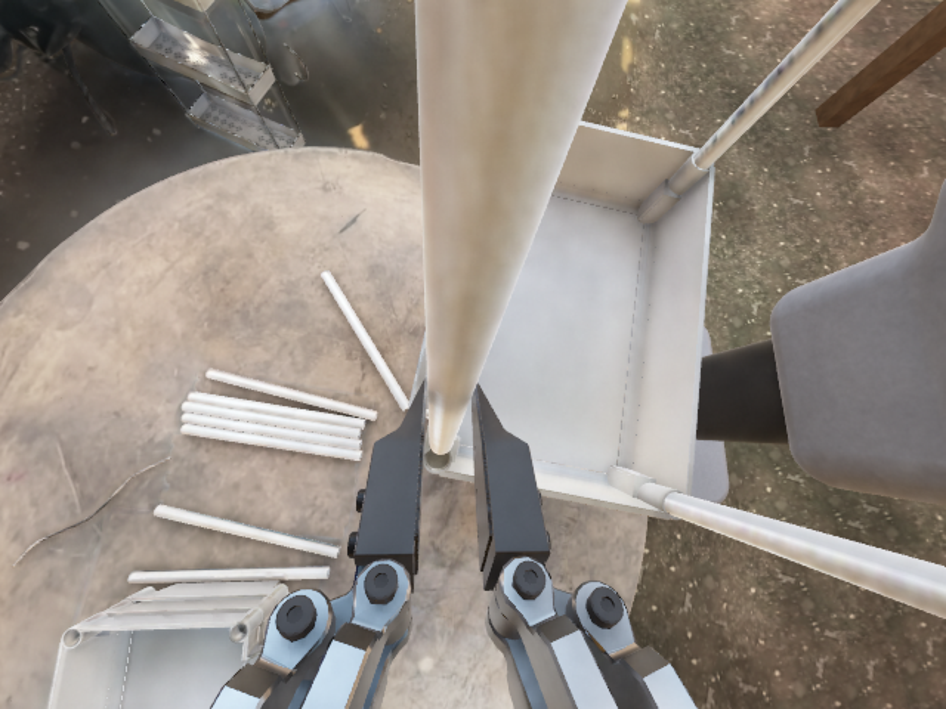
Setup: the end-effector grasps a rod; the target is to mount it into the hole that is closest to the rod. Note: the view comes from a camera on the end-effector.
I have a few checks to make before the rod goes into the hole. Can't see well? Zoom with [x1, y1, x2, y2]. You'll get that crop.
[350, 370, 500, 520]
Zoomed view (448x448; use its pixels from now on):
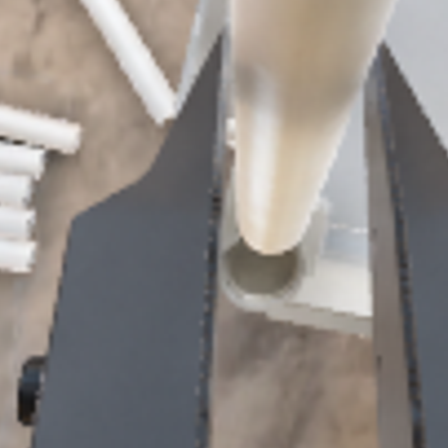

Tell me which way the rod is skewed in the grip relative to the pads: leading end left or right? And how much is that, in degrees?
0°

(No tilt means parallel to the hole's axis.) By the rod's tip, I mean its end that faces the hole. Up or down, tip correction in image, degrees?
Up 10°

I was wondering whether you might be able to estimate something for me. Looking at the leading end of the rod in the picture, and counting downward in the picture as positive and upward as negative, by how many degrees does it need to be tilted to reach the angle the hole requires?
-10°

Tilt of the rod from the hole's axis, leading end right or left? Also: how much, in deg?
Left, 1°

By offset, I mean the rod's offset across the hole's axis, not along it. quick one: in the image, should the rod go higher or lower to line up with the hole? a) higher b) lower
b

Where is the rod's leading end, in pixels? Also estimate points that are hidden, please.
(272, 218)

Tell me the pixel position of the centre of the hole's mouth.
(261, 266)

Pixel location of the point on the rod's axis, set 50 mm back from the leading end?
(280, 176)

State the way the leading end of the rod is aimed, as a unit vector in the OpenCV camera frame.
[-0.10, 0.36, 0.93]

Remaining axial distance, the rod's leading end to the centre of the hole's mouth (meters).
Unclear from nearly end-on: probably 0.0000 to 0.0160 m. A look from the side would settle it.

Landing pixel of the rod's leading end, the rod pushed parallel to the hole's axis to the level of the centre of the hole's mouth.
(272, 218)

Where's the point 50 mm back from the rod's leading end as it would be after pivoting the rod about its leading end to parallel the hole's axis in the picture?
(272, 230)
